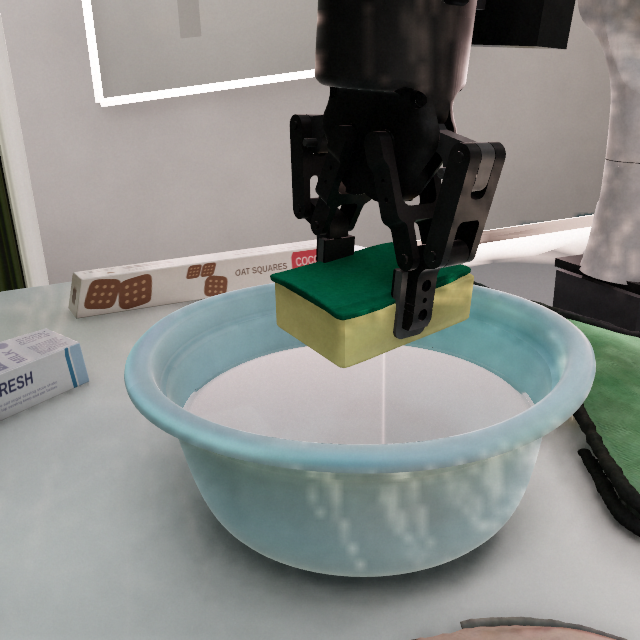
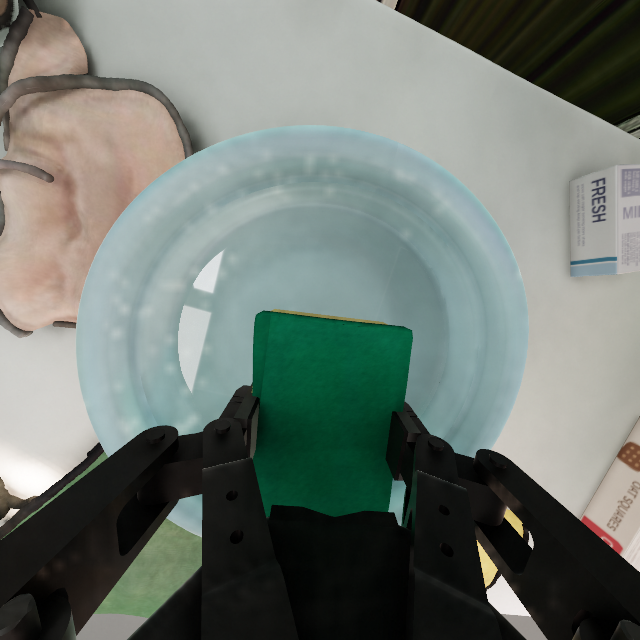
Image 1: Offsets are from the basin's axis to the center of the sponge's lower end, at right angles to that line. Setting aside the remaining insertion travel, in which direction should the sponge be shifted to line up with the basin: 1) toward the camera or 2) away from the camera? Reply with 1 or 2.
1
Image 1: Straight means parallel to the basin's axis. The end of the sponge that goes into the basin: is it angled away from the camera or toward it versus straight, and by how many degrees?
Away from the camera, 6°
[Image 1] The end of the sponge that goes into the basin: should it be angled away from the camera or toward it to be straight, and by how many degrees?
Toward the camera, 6°
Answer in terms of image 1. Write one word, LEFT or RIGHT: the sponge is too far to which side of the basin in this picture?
RIGHT
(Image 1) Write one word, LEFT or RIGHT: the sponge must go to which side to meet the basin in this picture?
LEFT
